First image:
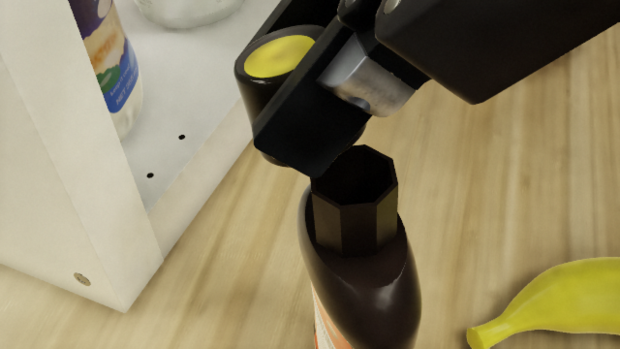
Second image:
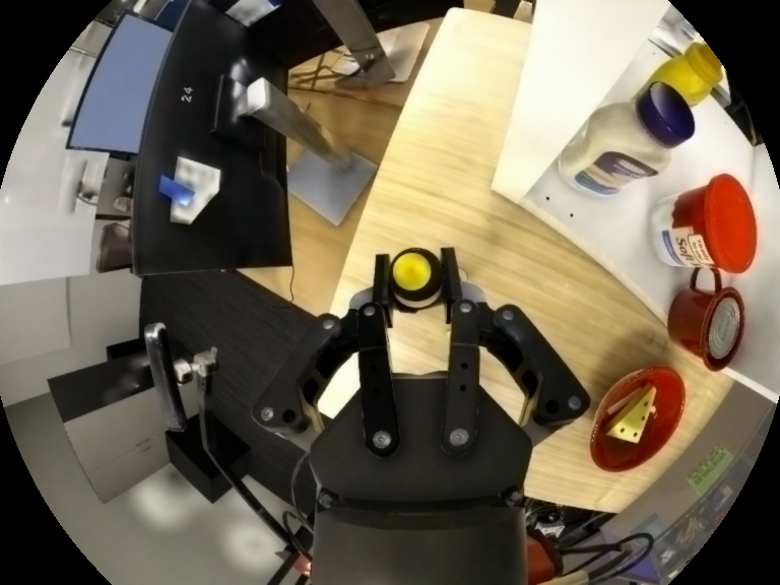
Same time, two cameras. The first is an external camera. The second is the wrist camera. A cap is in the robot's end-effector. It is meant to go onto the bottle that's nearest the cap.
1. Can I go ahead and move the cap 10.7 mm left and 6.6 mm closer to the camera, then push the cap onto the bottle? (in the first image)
No. That move goes the wrong way. Swing the cap's tail end 12.7° right and 7.5° closer to the camera, pivoting on its leading end. Shift the cap 10.7 mm right and 6.6 mm closer to the camera. Then slide it straight on.
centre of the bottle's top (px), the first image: (353, 175)
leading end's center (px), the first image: (312, 130)
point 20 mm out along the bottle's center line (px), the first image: (351, 123)
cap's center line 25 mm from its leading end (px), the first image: (285, 55)
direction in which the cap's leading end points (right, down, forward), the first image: [0.29, 0.75, 0.60]
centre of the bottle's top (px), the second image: (408, 294)
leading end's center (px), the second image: (416, 280)
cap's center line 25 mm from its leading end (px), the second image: (415, 274)
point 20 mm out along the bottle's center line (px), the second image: (401, 298)
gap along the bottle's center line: 12.2 mm
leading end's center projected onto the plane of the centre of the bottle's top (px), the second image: (420, 279)
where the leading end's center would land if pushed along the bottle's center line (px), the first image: (315, 161)

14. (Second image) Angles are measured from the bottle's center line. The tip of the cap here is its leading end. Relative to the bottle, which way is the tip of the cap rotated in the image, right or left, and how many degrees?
Left, 8.5 degrees

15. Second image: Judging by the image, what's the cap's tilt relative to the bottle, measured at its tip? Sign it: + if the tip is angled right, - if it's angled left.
-8.5°

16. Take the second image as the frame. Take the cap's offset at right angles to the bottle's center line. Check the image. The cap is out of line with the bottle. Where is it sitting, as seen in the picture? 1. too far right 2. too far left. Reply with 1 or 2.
1

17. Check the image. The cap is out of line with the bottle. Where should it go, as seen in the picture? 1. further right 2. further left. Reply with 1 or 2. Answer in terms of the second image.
2
